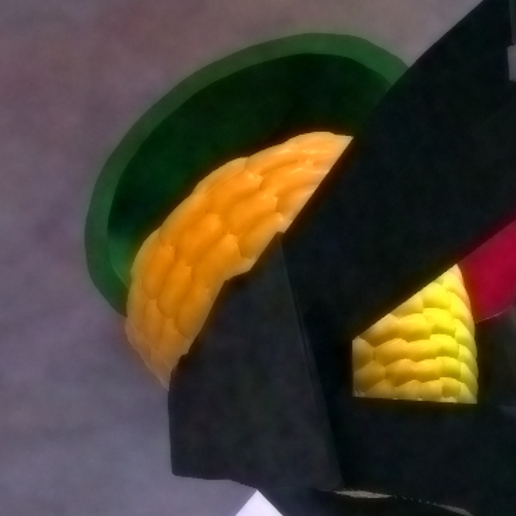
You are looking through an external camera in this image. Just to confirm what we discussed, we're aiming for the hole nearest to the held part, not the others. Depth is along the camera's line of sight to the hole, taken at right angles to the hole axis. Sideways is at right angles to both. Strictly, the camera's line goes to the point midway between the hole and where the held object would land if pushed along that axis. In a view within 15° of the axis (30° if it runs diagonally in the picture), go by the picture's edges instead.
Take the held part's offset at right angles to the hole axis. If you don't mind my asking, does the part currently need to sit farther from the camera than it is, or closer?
closer
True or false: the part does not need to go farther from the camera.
True
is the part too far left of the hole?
yes
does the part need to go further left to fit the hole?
no
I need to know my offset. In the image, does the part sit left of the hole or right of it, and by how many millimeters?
Left of it, 4.3 mm
